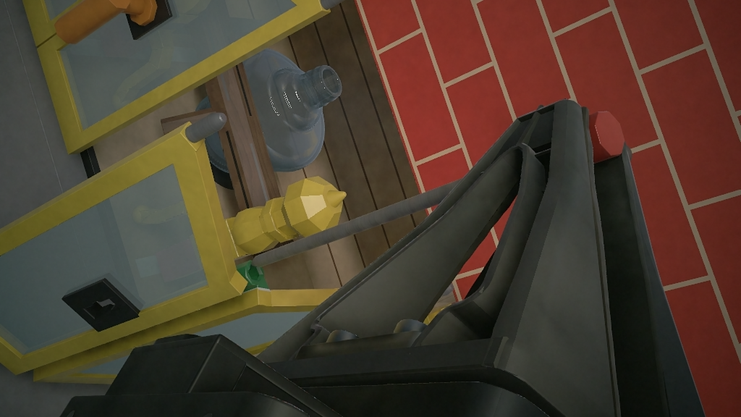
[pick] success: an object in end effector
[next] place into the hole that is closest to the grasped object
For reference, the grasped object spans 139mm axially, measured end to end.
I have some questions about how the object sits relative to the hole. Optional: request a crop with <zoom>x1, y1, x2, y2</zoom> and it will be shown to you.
<zoom>210, 200, 330, 320</zoom>
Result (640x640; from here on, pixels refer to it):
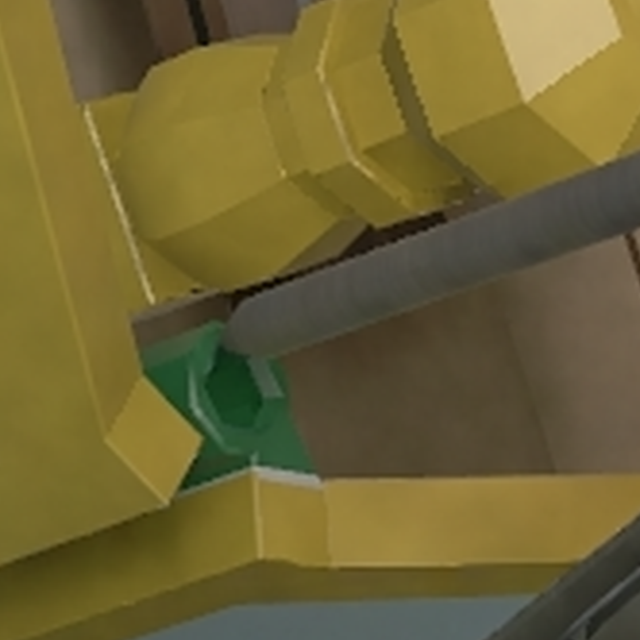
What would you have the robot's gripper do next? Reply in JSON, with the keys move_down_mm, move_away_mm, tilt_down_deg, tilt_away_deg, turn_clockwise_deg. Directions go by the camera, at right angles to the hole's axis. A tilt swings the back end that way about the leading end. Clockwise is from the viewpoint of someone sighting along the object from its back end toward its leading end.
{"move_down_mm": 3.2, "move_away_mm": 1.6, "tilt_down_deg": 0, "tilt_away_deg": 16, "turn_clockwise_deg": 0}
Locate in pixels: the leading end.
(229, 339)
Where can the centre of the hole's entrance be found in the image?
(241, 389)
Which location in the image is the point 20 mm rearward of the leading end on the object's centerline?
(399, 276)
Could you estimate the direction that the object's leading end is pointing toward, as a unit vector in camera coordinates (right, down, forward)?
[-0.62, 0.24, 0.75]
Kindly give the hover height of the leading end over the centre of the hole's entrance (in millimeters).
1.9 mm
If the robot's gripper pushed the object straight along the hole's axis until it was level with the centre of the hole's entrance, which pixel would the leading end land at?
(208, 347)
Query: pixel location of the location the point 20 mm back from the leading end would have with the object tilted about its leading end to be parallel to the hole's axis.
(465, 250)
